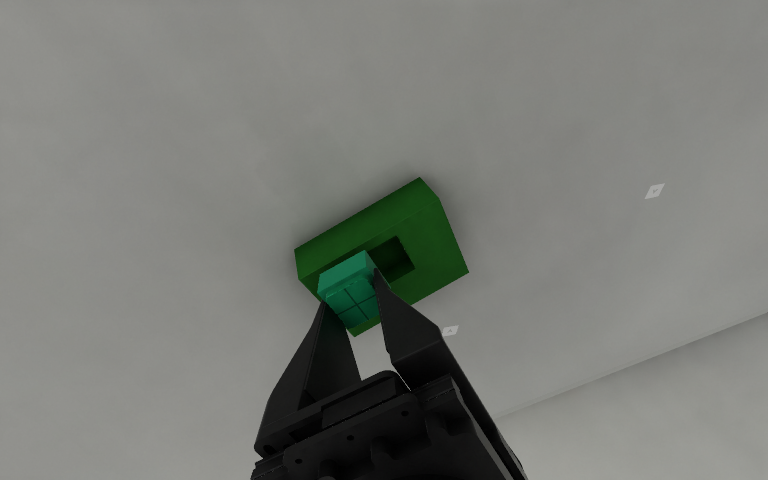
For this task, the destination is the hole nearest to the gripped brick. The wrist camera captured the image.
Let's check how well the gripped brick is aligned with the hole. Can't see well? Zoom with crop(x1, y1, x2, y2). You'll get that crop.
crop(220, 110, 490, 380)
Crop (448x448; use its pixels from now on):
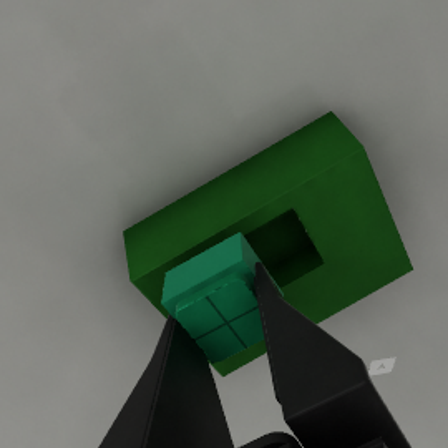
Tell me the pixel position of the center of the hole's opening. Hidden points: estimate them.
[271, 258]
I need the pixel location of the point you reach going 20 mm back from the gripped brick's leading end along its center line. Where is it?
[226, 315]
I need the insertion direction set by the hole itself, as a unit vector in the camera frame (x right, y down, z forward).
[-0.29, -0.56, 0.77]
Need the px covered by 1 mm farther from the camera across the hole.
1.8
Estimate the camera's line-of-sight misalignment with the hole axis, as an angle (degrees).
43°
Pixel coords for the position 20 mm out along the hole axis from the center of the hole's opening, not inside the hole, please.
[287, 291]
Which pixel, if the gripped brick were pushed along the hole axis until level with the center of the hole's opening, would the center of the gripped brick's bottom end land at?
[219, 264]
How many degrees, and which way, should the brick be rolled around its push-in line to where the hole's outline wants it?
3° clockwise.
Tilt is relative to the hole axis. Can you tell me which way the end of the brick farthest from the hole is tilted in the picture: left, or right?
Left
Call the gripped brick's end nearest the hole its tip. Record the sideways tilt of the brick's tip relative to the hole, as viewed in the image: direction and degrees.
Right, 9°
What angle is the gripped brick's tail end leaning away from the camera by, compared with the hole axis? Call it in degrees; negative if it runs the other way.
-12
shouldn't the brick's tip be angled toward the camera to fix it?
yes
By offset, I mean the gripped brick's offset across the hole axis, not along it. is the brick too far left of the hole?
yes
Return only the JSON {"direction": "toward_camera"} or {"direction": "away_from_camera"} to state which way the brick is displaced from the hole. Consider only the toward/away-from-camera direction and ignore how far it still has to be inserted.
{"direction": "toward_camera"}
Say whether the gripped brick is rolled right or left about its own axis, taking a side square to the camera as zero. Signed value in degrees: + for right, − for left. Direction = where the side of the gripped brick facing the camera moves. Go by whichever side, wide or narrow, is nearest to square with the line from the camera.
-30
